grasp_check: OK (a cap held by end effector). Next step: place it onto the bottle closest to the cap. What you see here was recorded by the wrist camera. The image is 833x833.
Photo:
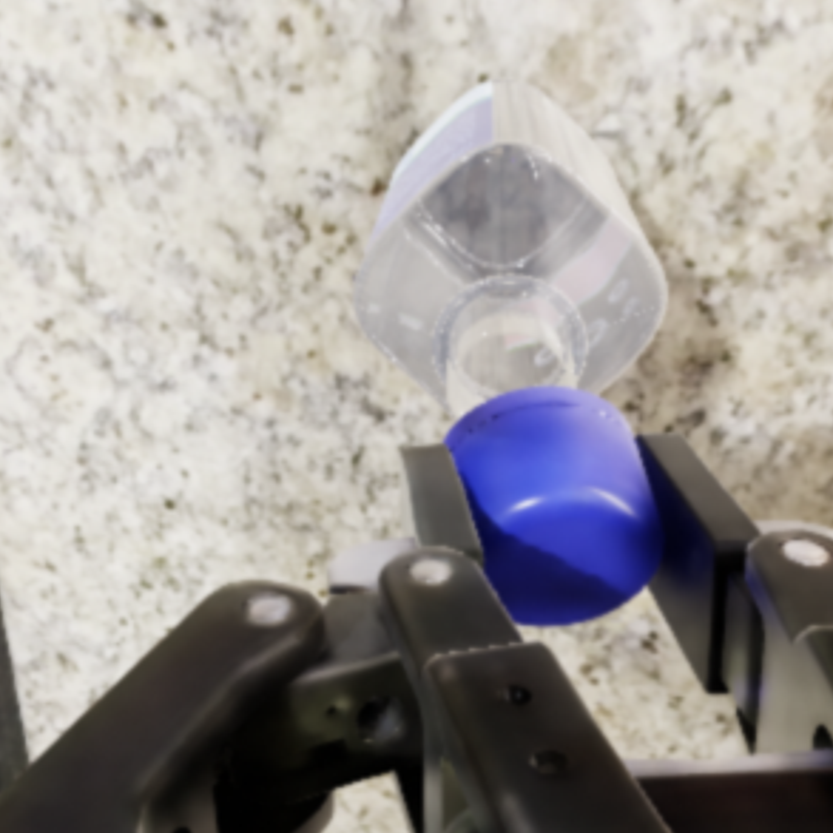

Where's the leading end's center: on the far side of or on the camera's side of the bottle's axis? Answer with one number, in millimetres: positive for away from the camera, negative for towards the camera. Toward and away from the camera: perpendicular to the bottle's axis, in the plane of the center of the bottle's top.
-6.4
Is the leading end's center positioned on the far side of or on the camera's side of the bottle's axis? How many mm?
6.4 mm to the camera's side
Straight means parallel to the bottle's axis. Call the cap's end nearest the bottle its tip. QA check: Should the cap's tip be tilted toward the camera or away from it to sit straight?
The tip should be tilted 19° away from the camera.
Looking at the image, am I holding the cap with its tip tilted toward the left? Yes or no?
Yes
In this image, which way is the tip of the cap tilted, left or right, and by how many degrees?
Left, 7 degrees
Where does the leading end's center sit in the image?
(533, 459)
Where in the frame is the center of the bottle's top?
(510, 387)
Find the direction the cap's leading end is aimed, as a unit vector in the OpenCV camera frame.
[-0.03, -0.64, 0.77]
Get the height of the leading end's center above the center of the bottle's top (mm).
43.6
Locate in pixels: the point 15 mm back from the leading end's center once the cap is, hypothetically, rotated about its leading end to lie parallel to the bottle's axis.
(537, 507)
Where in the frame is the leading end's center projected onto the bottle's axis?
(515, 496)
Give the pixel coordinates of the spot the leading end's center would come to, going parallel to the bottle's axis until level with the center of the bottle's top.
(525, 355)
